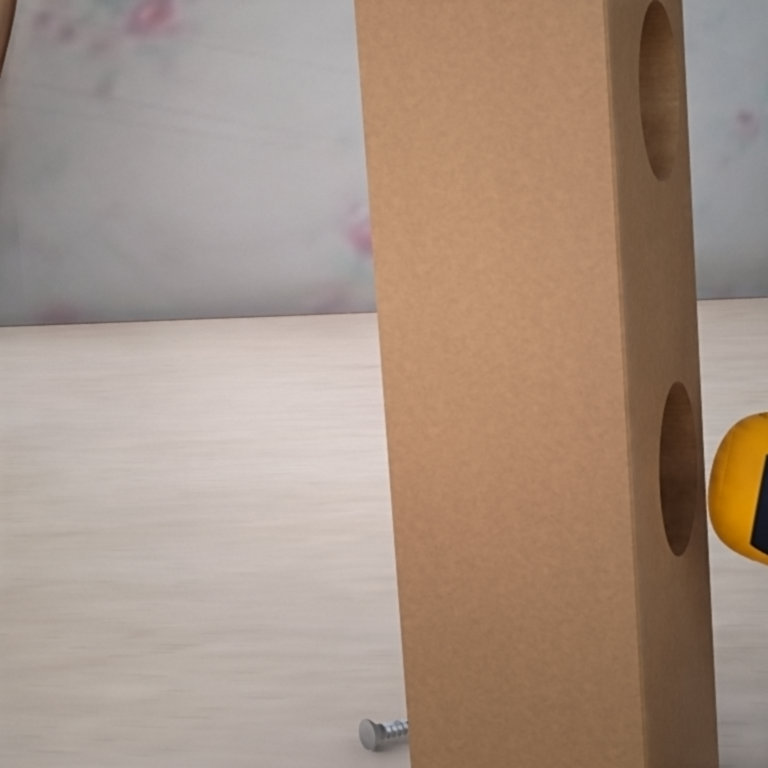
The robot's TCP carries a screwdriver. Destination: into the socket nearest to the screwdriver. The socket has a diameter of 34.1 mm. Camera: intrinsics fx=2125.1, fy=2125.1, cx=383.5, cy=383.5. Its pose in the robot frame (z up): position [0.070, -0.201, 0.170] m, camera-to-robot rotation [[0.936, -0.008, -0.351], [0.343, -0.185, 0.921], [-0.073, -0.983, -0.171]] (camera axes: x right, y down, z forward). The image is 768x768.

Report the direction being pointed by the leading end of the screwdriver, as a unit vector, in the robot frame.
[-0.97, -0.11, 0.21]
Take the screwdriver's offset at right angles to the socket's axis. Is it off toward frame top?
No
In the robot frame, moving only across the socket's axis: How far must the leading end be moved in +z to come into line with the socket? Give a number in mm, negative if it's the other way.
0.7
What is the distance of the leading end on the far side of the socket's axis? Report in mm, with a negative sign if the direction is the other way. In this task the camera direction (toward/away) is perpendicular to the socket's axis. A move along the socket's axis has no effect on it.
-2.3
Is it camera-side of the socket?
Yes.
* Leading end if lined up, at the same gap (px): (713, 468)
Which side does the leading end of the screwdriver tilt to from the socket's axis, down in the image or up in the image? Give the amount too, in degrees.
10° up
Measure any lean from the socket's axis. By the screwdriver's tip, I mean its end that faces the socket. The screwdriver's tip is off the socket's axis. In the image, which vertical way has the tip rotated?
Up
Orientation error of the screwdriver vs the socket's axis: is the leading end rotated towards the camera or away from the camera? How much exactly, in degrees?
9° towards
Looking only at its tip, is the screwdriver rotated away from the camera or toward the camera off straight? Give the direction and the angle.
Toward the camera, 9°
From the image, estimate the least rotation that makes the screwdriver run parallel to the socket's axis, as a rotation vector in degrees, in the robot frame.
[0, -12, -6]
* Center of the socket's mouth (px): (678, 468)
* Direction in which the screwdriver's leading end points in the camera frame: [-0.96, -0.18, 0.21]
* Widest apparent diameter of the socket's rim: 176 px
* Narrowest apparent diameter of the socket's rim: 38 px
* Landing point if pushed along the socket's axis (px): (676, 475)
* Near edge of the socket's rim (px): (658, 468)
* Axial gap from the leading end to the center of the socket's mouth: 6.7 mm
